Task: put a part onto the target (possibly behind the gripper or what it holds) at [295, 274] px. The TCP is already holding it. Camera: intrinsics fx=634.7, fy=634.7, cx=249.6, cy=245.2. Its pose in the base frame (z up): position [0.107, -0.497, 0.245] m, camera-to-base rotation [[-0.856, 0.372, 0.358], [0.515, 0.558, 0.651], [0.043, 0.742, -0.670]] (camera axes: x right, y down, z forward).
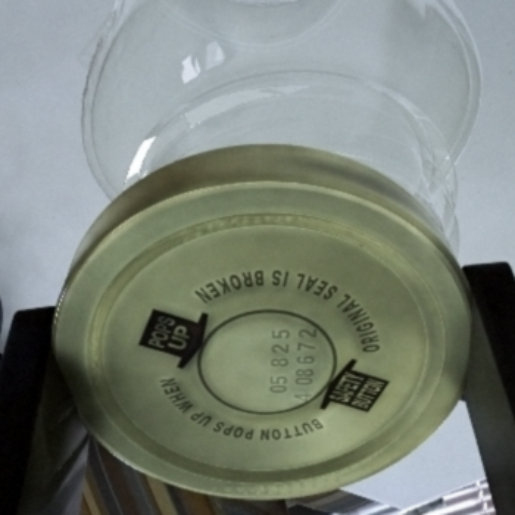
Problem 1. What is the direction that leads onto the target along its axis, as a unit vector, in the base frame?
[0.00, 0.00, -1.00]

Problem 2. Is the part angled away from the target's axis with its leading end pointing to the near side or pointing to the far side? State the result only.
Far side

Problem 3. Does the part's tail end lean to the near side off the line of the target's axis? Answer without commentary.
Yes

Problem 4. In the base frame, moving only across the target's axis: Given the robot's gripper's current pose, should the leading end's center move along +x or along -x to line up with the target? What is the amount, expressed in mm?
6 mm -x

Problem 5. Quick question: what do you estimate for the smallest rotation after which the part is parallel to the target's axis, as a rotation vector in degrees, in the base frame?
[-14, 7, 0]

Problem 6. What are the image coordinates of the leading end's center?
(263, 324)

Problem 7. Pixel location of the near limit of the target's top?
(287, 146)

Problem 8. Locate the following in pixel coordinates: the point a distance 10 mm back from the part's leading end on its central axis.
(265, 364)

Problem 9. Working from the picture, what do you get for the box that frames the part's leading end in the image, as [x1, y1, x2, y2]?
[66, 142, 458, 455]

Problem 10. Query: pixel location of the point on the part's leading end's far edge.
(277, 454)

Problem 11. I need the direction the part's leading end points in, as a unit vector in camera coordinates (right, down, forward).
[-0.01, -0.53, 0.85]

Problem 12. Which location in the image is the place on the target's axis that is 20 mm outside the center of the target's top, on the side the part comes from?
(306, 371)

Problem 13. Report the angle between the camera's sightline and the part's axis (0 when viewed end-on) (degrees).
39

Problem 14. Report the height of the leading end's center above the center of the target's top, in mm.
10

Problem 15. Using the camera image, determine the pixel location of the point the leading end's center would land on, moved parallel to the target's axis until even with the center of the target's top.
(259, 277)

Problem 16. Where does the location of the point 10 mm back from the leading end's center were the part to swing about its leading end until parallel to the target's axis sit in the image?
(266, 376)
